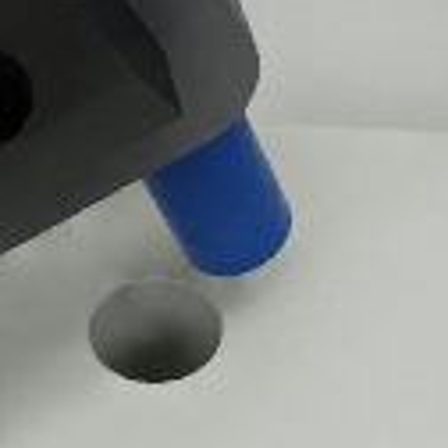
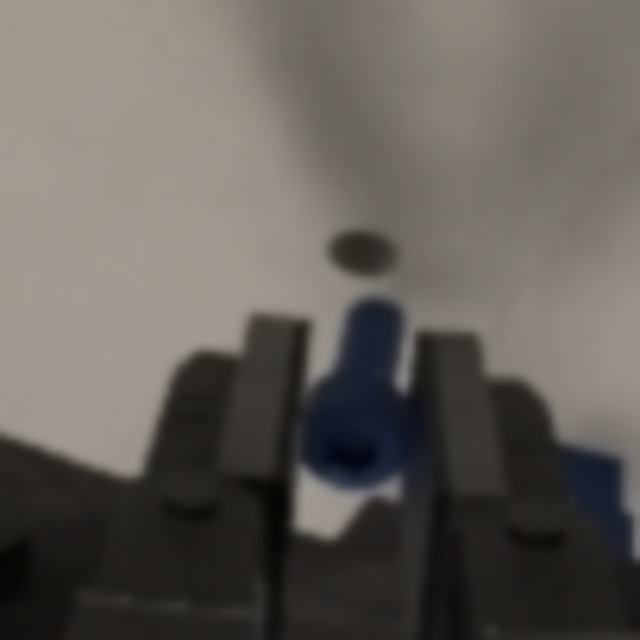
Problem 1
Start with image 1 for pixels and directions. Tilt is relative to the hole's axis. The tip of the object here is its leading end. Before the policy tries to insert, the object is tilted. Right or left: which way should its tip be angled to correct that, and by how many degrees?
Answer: Left, 19 degrees

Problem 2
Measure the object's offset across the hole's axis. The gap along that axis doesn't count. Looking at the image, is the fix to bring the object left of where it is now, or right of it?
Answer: The fix is to bring it left.

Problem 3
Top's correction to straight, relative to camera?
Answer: 5° away from the camera.

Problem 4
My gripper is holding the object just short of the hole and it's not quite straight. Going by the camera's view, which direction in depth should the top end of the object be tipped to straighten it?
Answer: Away from the camera

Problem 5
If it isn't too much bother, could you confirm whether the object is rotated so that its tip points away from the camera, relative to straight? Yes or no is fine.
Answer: Yes

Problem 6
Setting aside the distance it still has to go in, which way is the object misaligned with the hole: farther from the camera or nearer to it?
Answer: Farther

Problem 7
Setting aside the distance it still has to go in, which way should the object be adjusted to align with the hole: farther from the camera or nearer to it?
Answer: Nearer

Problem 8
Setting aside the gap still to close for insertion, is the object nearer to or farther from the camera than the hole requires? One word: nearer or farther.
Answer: farther
